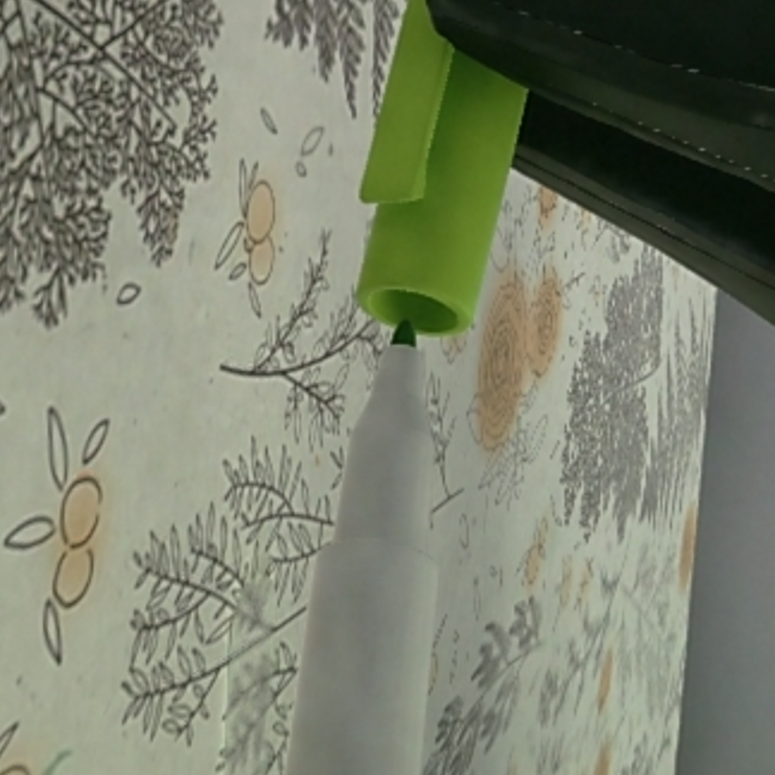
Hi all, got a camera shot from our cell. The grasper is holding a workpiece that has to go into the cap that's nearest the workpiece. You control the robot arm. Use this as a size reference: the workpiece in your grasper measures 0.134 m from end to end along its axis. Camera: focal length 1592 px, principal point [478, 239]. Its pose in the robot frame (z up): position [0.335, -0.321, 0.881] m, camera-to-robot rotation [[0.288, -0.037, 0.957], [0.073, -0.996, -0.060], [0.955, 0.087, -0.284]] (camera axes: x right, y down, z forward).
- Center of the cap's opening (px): [413, 310]
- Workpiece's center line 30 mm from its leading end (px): [367, 640]
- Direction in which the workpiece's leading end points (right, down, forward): [0.08, -0.82, 0.57]
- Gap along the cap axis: 2 mm
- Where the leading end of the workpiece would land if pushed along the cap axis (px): [410, 303]
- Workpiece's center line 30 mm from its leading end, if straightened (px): [323, 649]
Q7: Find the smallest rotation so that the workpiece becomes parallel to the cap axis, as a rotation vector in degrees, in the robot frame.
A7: [8, -5, 7]
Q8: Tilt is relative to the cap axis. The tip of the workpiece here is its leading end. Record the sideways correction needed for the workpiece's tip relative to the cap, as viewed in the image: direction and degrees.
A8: Right, 6°
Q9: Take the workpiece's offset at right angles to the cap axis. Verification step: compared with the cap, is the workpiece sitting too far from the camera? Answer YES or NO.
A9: NO
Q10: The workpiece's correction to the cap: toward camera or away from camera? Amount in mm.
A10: Away from camera, 1 mm.
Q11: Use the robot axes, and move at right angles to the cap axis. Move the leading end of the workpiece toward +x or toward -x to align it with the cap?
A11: +x
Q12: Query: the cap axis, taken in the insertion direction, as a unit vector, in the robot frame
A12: [0.50, 0.87, 0.00]
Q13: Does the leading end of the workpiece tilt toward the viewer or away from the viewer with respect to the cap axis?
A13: Away
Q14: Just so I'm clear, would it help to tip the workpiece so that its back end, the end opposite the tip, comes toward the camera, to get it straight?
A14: No
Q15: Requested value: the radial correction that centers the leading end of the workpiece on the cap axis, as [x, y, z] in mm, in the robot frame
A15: [1.3, -0.8, -0.1]
